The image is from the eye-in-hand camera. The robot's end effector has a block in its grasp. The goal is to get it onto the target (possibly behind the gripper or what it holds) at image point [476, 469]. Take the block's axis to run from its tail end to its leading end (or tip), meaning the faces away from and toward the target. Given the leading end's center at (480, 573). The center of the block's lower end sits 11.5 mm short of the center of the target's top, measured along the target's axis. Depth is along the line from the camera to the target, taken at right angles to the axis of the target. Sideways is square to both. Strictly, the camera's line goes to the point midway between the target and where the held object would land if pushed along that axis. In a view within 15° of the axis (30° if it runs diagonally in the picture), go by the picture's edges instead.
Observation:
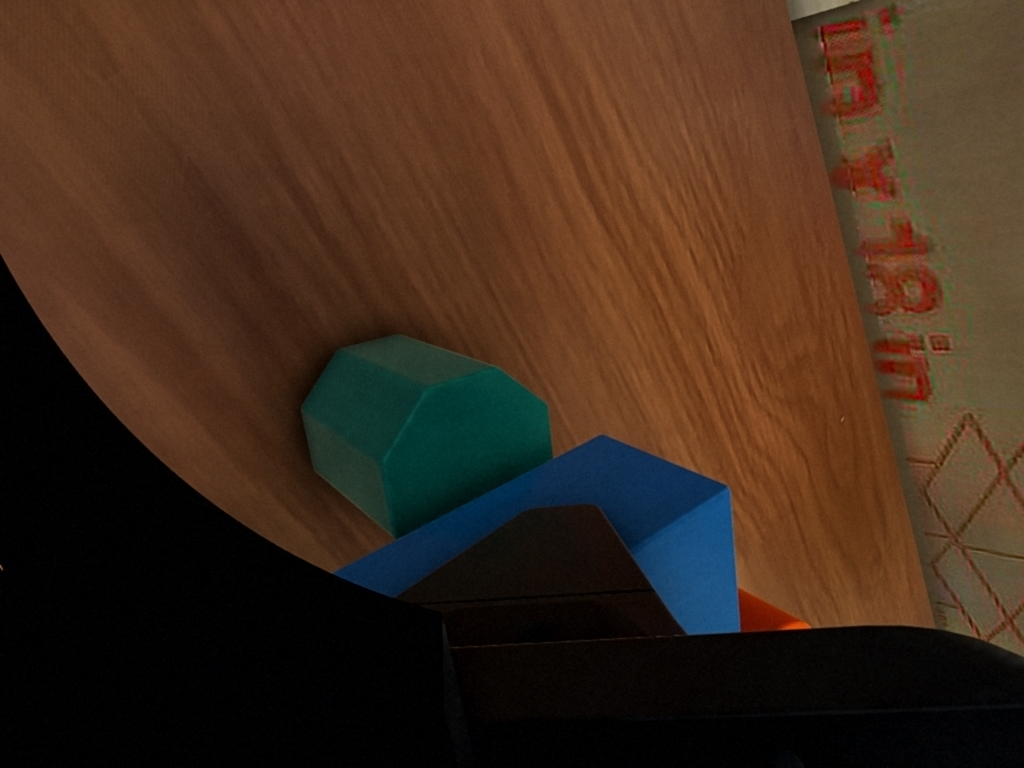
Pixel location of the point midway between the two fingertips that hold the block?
(566, 594)
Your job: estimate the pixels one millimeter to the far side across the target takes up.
4.4
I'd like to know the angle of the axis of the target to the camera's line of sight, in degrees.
37
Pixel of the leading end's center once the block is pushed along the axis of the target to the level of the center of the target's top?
(446, 547)
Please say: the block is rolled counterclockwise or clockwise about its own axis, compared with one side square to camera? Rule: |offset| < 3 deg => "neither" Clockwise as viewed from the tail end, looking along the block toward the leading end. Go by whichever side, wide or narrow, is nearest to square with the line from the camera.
Clockwise
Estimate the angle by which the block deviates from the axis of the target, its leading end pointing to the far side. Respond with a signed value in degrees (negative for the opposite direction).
-1
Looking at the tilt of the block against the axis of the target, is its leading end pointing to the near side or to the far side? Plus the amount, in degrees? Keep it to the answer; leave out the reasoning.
1 deg to the near side
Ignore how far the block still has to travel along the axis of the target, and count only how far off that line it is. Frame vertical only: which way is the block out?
Toward the bottom
